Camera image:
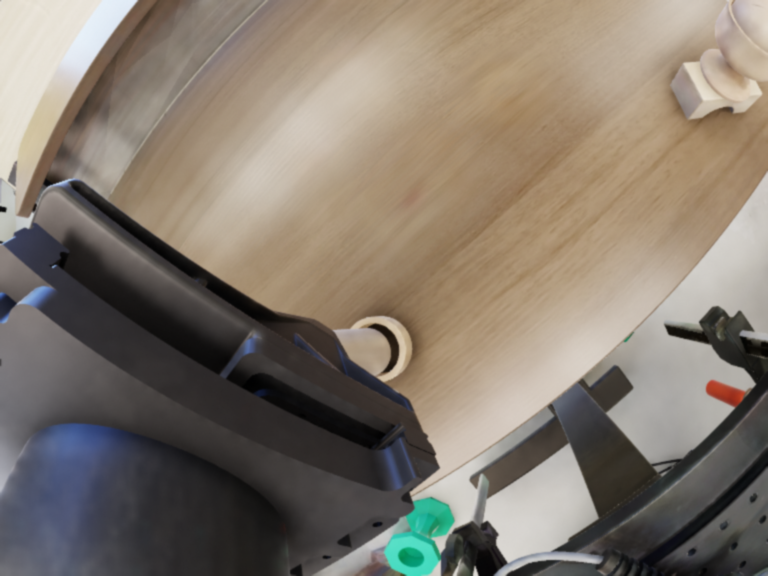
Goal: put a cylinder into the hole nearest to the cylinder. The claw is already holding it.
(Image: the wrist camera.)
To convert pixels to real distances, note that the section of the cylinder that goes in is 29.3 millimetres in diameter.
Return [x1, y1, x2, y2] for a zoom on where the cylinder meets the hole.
[320, 300, 430, 410]
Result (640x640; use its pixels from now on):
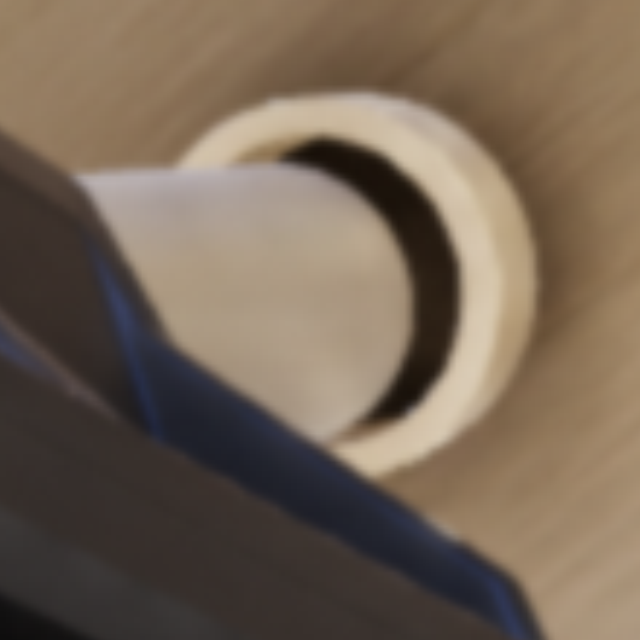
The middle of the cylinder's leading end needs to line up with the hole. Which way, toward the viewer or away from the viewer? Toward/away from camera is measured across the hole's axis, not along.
Toward
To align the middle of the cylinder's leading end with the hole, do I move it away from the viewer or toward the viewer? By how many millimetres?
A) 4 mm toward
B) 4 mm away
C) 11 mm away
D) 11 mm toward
A
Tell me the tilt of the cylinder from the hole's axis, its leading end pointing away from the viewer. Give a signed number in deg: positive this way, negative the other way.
1
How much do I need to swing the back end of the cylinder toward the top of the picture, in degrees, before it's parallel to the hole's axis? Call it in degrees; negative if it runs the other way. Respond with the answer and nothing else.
-1
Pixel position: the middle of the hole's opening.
(312, 291)
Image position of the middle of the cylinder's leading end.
(281, 303)
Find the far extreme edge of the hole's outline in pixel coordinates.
(176, 331)
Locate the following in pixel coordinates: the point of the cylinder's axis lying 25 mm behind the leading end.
(183, 325)
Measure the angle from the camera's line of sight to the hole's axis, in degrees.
22°
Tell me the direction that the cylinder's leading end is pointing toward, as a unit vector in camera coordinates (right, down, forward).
[0.33, 0.08, 0.94]
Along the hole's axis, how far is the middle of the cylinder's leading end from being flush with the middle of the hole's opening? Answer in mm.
1 mm
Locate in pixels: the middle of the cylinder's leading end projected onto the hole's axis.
(310, 292)
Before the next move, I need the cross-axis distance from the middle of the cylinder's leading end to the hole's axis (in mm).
4 mm
